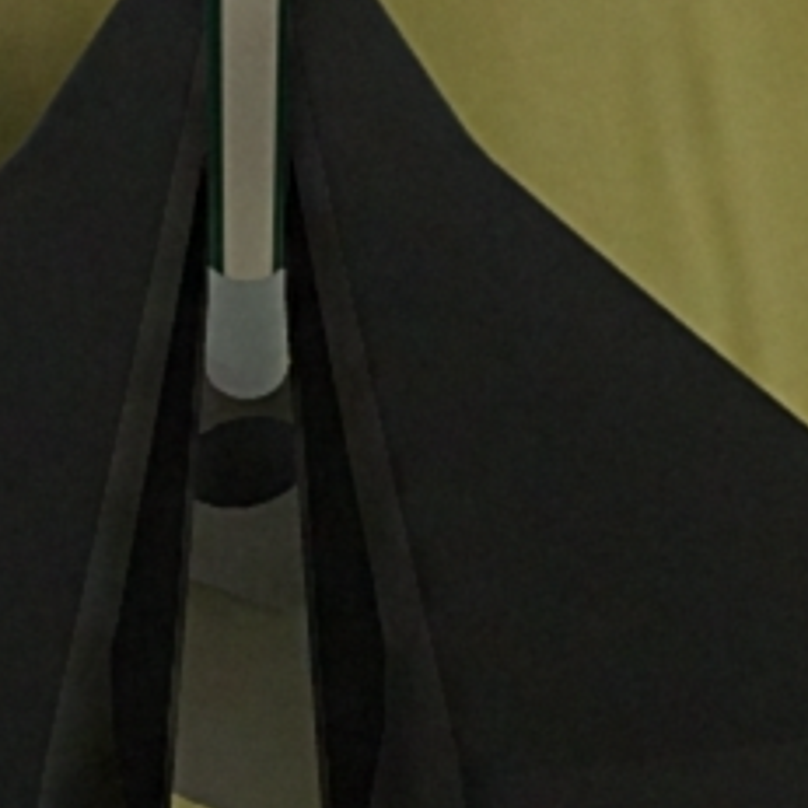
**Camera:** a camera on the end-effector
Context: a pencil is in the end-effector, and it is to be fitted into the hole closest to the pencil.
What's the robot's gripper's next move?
Swing the pencil's tail end 9 deg left and 16 deg farther from the camera, pivoting on its leading end. Shift the pencil 2 mm left and 9 mm closer to the camera. Then slide it straight in.
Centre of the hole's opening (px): (244, 461)
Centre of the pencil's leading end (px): (246, 369)
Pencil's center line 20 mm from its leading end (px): (247, 228)
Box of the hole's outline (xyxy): [178, 415, 311, 508]
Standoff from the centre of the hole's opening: 2 mm
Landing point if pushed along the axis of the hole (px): (250, 383)
